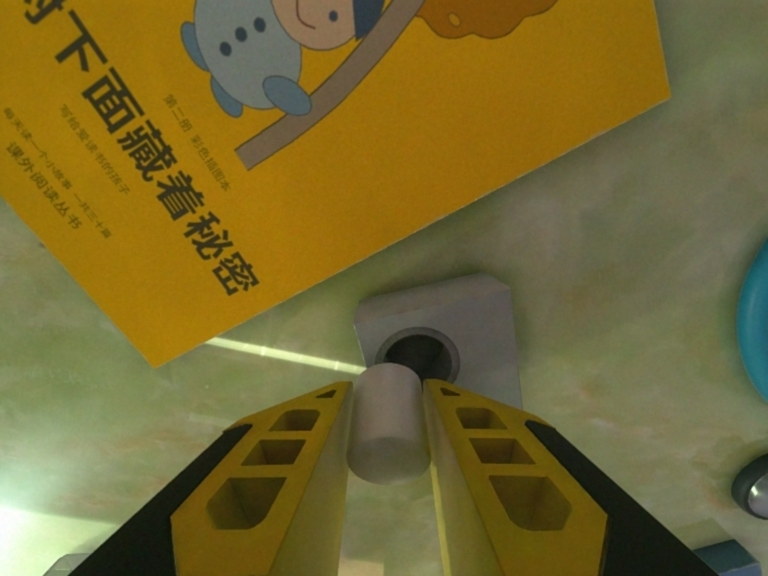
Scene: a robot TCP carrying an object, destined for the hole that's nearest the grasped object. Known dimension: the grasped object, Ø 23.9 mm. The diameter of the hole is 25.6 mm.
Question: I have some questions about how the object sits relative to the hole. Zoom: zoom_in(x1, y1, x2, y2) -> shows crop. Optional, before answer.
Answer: zoom_in(240, 260, 490, 510)
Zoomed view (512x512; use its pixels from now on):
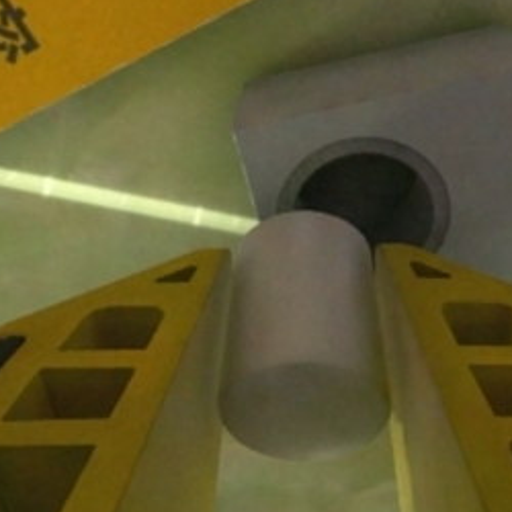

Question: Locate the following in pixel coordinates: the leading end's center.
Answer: (303, 261)

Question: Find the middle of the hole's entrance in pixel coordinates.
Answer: (363, 216)

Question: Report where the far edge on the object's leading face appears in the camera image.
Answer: (310, 306)

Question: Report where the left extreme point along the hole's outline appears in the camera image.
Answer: (292, 223)

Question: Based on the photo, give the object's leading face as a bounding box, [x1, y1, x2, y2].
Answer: [235, 211, 370, 306]

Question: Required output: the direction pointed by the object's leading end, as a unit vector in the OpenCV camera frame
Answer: [0.01, -0.47, 0.88]

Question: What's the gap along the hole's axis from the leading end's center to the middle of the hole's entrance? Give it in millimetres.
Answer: 3.2 mm

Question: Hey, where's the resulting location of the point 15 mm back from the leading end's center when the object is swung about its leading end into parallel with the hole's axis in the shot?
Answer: (304, 326)

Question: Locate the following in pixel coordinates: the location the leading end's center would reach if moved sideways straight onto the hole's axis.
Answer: (365, 227)

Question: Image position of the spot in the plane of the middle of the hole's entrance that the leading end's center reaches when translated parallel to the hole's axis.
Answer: (303, 250)

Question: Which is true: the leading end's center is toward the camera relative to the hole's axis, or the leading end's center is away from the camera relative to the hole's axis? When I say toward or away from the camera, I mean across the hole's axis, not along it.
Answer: away

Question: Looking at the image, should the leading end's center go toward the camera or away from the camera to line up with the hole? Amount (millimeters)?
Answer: 5.8 mm toward

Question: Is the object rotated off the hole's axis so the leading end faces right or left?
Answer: right

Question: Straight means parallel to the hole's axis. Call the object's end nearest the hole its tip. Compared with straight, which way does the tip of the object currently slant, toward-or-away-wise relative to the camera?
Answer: Toward the camera
